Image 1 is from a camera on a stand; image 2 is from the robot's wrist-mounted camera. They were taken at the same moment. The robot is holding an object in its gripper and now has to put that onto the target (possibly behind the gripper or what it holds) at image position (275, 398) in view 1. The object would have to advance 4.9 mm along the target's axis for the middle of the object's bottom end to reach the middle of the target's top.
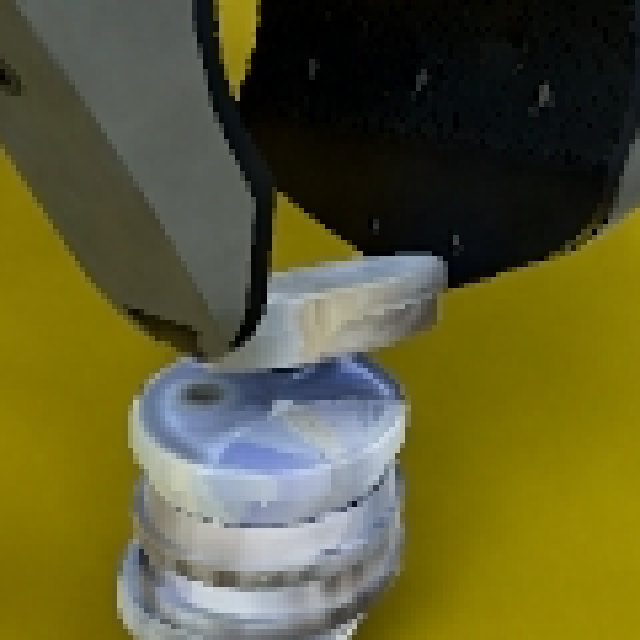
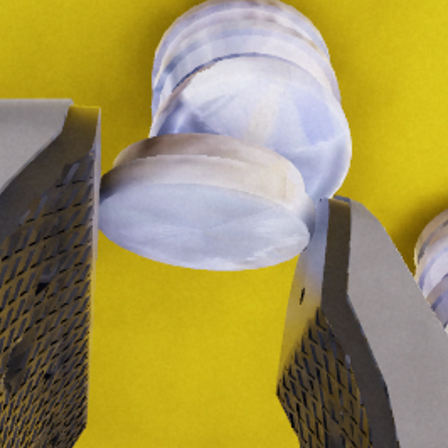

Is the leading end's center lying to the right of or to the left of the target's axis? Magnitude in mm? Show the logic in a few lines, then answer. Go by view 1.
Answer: Leading end at [324, 340], target at [275, 398]
Gap along the axis ≈ 4.9 mm
Pushed straight on, it lands at [320, 382]
Its miss has a component of 43.9 px to the right
Scale that way ≈ 10.43 px/mm
Offset = 43.9 / 10.43 = 4.2 mm
So: Right, 4.2 mm
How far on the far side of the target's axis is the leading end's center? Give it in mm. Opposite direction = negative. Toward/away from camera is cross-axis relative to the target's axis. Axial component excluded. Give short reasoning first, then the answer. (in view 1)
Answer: View 1: leading end at [324, 340], target at [275, 398]
View 2: leading end at [207, 181], target at [250, 161]
Let g be the gap along the axis, d the offset away from view 1's camera, and s the offset to the right in view 1
s ≈ 4.2 mm
In view 1 it looks 5.9 mm out along the axis: 0.85 g + 0.53 d - 0.01 s = 5.9
In view 2 it looks -5.2 mm across the axis (right is positive): -0.77 d - 0.63 s = -5.2
Solving: g = 4.9 mm, d = 3.3 mm
So: 3.3
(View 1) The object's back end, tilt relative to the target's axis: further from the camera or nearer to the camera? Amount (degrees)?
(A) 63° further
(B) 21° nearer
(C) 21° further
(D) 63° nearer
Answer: C
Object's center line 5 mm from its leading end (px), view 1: [316, 293]
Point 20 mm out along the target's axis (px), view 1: [288, 219]
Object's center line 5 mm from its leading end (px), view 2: [203, 219]
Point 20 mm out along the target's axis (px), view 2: [256, 279]
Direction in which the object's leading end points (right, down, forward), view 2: [0.08, -0.85, 0.53]
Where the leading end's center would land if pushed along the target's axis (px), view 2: [208, 156]
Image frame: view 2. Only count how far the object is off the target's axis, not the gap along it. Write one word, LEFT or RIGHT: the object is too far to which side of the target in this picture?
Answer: LEFT
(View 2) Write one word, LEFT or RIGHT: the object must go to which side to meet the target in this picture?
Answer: RIGHT
